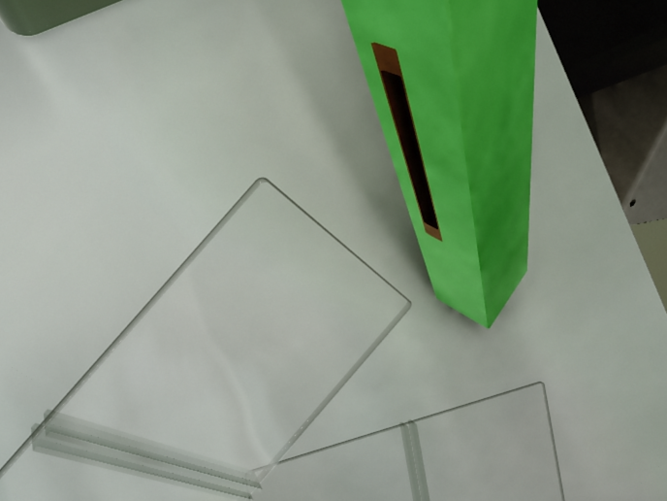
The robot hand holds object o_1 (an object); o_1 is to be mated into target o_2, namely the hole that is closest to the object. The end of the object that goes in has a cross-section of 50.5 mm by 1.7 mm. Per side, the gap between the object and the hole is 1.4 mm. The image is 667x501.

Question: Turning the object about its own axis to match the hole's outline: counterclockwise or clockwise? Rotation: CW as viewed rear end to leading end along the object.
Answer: clockwise

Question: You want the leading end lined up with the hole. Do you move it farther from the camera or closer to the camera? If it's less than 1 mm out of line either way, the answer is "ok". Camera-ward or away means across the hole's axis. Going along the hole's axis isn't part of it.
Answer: farther

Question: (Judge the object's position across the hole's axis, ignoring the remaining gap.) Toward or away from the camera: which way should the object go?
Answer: Away from the camera

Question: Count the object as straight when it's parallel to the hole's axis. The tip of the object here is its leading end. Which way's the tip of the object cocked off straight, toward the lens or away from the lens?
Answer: Toward
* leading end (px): [349, 249]
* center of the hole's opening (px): [414, 164]
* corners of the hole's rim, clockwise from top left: [380, 70], [400, 77], [438, 229], [424, 222]
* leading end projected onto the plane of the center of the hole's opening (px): [421, 157]
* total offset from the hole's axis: 4.8 mm
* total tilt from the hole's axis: 15°
